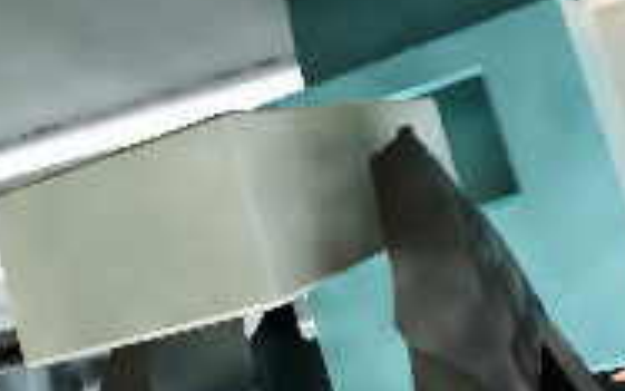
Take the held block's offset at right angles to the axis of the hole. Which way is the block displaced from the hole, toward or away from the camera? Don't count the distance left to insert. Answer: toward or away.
away
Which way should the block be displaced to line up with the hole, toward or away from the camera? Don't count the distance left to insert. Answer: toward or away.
toward
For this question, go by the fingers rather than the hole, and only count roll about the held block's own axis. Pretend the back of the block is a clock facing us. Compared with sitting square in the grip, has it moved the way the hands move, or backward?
It has moved the way the hands move, 6°.
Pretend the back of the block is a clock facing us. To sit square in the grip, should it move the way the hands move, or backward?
It should move backward, 6°.
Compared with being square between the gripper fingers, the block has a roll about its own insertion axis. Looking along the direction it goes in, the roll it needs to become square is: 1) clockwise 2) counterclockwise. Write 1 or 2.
2
